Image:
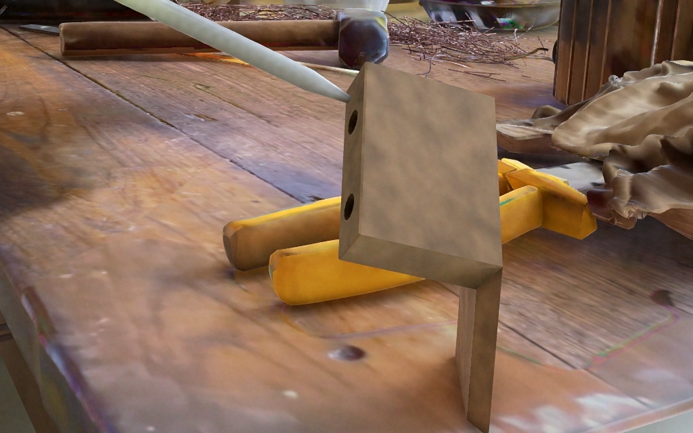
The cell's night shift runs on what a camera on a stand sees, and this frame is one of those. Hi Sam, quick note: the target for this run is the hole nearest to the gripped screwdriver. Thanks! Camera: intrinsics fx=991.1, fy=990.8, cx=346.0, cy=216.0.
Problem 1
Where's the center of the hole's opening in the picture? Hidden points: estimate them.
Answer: (352, 121)
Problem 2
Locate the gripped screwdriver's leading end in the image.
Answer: (349, 99)
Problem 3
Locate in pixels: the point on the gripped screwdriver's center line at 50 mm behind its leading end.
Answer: (171, 13)
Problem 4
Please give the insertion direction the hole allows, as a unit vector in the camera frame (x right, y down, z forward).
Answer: [0.93, 0.22, 0.29]
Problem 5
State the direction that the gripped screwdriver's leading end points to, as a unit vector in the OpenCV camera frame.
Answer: [0.85, 0.37, 0.36]
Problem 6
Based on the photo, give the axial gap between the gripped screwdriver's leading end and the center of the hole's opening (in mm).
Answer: 2.5 mm
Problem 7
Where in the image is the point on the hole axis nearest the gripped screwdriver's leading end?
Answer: (343, 119)
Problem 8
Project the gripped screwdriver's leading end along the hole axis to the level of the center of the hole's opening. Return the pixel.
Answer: (358, 102)
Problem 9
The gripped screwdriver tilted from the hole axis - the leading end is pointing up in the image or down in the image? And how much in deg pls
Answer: Down, 10 degrees
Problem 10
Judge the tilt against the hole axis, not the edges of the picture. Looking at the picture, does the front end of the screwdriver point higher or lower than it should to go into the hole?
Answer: lower
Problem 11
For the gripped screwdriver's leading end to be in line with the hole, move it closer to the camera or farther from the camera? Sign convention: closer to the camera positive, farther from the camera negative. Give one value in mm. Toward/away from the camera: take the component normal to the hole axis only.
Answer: -0.2
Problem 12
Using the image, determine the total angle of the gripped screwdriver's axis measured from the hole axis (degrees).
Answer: 11 degrees
